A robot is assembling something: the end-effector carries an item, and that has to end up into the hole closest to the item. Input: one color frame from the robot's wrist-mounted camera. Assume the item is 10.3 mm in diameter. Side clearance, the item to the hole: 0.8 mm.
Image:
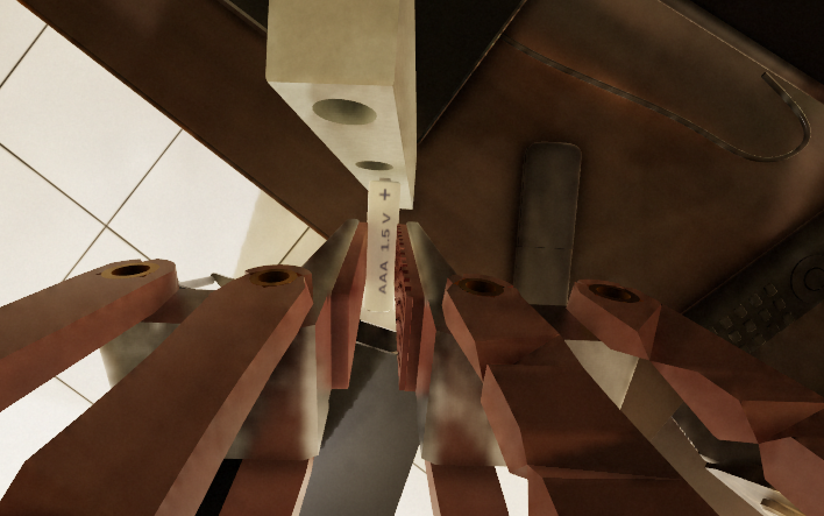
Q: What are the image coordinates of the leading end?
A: (385, 178)

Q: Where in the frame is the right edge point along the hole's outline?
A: (393, 167)

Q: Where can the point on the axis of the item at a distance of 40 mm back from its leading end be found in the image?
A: (379, 296)

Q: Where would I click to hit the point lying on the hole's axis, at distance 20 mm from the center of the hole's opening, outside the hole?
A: (370, 229)

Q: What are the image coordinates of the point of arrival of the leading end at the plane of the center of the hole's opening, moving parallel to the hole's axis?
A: (385, 168)

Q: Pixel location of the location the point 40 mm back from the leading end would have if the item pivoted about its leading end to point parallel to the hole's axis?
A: (376, 300)

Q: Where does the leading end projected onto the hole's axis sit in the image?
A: (373, 175)

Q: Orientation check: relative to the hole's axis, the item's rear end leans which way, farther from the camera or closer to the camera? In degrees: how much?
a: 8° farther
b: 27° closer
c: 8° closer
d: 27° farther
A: a

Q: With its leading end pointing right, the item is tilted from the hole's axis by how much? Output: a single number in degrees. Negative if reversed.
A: -1

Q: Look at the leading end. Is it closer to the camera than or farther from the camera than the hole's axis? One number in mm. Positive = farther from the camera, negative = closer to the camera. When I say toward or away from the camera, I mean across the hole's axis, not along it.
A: 2.1
